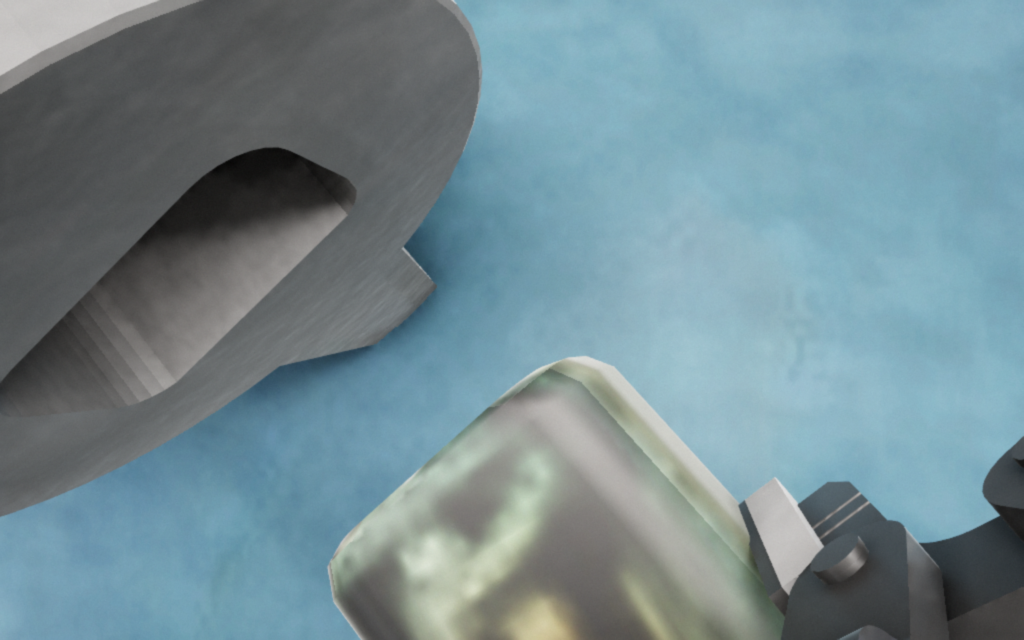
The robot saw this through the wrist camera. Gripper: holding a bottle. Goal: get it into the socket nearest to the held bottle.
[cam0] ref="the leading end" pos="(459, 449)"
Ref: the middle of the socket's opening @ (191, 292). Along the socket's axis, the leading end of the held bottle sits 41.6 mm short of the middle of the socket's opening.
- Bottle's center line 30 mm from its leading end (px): (603, 624)
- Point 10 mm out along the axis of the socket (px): (233, 345)
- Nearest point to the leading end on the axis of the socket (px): (373, 521)
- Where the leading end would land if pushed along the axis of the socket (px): (279, 232)

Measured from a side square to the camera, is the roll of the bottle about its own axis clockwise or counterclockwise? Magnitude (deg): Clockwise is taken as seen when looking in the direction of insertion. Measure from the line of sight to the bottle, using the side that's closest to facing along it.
Counterclockwise, 17.3°

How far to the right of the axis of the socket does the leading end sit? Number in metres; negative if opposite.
0.0150

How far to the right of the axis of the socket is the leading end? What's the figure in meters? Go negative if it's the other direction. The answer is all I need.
0.0150

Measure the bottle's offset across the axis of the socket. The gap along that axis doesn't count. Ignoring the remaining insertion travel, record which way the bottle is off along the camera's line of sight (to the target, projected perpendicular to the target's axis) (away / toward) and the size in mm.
Away, 0.9 mm

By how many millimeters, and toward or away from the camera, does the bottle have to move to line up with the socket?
0.9 mm toward the camera.
